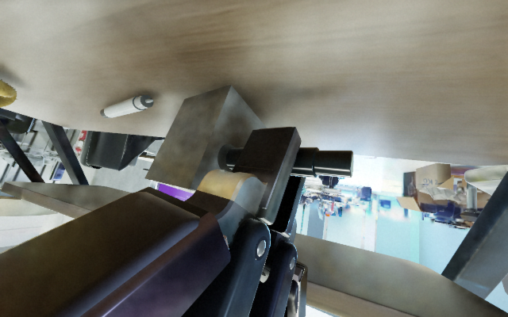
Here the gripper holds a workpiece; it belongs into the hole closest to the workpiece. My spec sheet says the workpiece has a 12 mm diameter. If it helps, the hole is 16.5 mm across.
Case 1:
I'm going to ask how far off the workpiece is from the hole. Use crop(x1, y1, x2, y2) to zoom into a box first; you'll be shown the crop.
crop(180, 110, 280, 210)
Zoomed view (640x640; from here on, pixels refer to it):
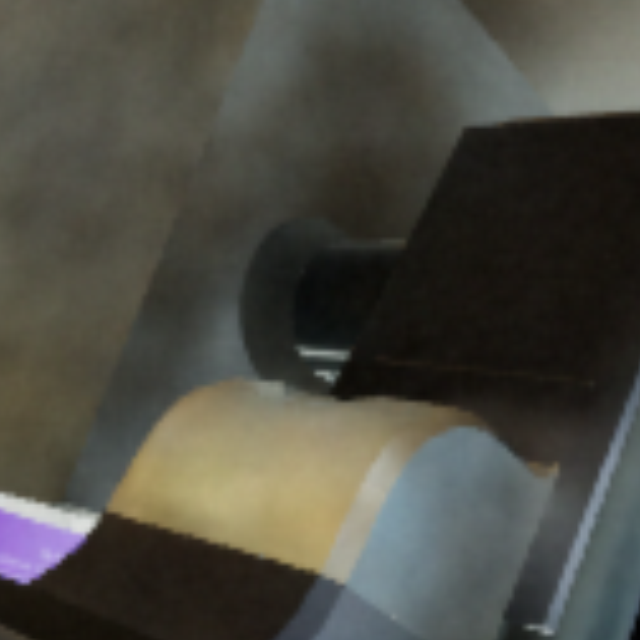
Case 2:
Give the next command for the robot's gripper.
It's lined up and straight, so push it straight in.
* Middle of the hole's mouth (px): [309, 308]
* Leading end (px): [340, 312]
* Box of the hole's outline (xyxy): [240, 217, 370, 400]
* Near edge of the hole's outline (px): [239, 305]
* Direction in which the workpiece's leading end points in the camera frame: [-0.81, -0.03, 0.59]
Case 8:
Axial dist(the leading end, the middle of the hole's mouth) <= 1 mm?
No
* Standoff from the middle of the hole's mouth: 5 mm
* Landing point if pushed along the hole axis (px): [297, 310]
